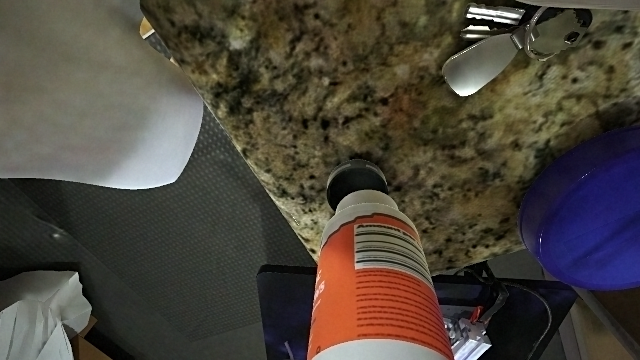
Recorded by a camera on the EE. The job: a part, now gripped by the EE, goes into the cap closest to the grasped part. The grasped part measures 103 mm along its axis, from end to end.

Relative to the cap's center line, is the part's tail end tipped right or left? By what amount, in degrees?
Left, 1°

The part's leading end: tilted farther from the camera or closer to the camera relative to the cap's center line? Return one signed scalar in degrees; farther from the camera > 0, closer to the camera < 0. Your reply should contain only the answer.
-3
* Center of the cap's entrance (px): [357, 195]
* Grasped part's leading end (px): [366, 215]
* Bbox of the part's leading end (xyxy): [335, 189, 398, 239]
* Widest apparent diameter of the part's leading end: 63 px
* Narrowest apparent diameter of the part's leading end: 49 px
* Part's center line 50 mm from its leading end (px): [372, 286]
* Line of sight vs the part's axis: 39°
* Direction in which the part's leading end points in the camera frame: [0.08, -0.52, 0.85]
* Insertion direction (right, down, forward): [0.07, -0.48, 0.87]
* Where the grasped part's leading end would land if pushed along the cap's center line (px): [364, 197]
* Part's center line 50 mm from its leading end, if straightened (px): [374, 282]
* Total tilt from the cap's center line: 3°
